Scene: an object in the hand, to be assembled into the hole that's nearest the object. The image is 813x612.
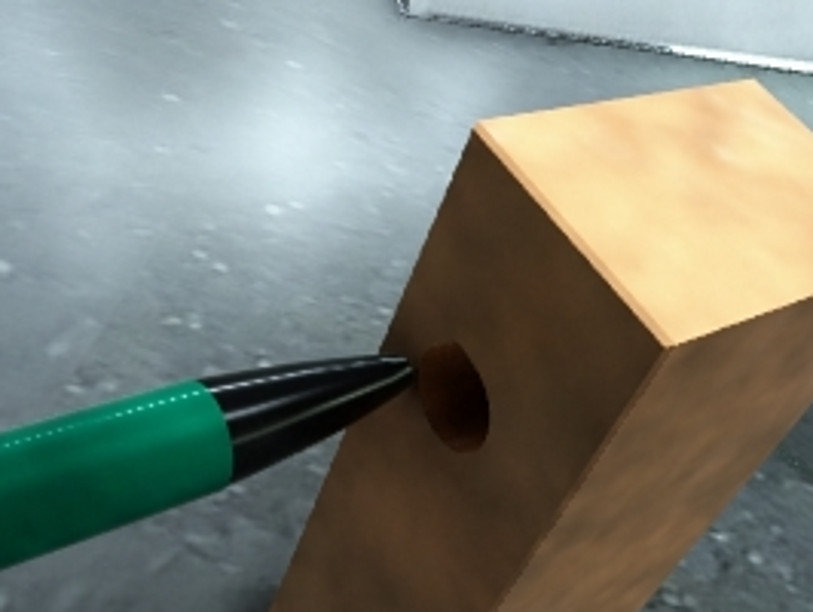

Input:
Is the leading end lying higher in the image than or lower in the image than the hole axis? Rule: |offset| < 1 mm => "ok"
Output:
higher

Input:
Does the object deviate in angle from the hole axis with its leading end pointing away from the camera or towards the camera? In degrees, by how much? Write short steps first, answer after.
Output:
If it were straight, the object would be seen about 57° from end-on
It's seen about 54° from end-on
Its back end leans 57 - 54 = 3° towards the camera, so its leading end points away from the camera
So: 3° away

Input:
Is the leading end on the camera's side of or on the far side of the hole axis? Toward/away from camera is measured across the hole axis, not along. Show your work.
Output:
Leading end at (404, 371), hole at (452, 395)
Gap along the axis ≈ 0.3 mm
Pushed straight in, it lands at (407, 370)
Its miss has a component of 35.7 px away from the camera
Scale that way ≈ 5.83 px/mm
Offset = 35.7 / 5.83 = 6.1 mm
So: far side

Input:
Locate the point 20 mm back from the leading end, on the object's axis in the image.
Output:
(225, 428)

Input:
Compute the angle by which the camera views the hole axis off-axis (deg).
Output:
55

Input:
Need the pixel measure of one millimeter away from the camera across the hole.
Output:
6.1

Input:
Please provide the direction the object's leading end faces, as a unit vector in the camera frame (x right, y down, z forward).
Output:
[0.74, -0.20, 0.64]

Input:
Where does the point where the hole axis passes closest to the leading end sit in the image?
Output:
(450, 396)

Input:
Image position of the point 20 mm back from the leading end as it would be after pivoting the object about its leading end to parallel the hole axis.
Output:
(221, 428)
